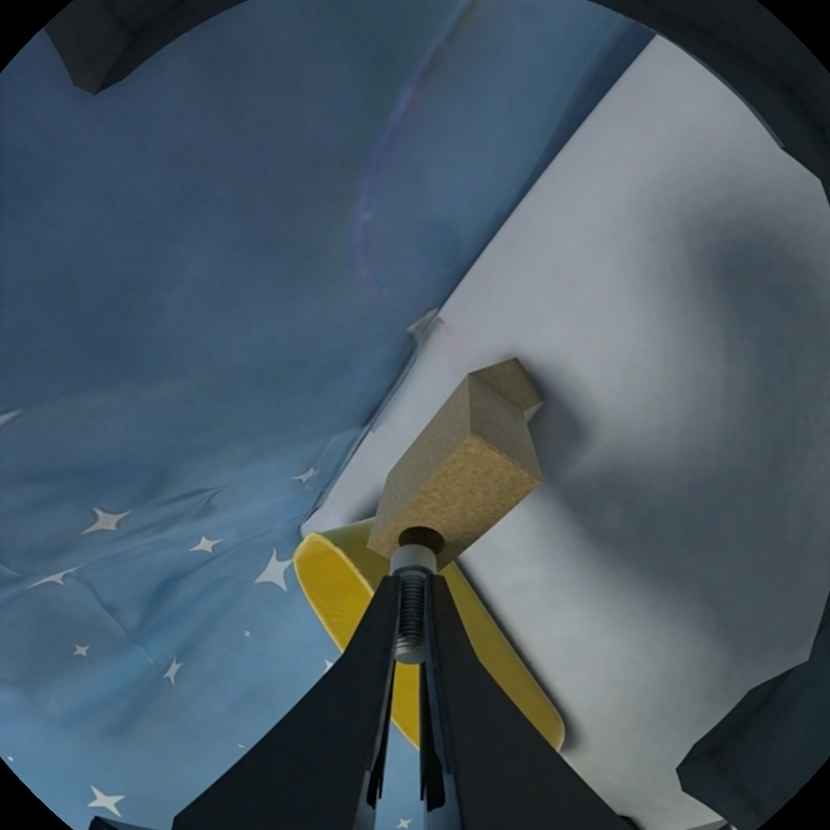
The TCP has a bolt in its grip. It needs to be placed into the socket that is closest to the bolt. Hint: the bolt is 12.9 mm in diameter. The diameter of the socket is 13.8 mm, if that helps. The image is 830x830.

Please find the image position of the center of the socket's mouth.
(421, 542)
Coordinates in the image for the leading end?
(413, 557)
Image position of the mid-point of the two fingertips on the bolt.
(412, 587)
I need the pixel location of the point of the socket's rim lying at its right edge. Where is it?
(444, 545)
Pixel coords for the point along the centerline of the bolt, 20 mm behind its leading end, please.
(411, 615)
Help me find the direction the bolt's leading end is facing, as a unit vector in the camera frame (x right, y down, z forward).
[0.02, -0.46, 0.89]
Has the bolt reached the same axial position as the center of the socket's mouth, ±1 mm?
No
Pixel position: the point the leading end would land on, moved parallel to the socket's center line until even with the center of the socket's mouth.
(415, 548)
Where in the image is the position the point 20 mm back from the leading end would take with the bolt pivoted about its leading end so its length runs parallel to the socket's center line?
(404, 614)
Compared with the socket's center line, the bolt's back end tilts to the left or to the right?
Right
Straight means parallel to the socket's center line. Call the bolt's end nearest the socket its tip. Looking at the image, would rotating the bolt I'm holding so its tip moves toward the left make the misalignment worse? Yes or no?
Yes
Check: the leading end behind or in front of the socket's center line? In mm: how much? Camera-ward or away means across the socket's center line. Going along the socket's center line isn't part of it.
3.0 mm behind
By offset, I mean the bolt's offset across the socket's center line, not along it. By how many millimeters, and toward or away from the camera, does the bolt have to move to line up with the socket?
3.0 mm toward the camera.
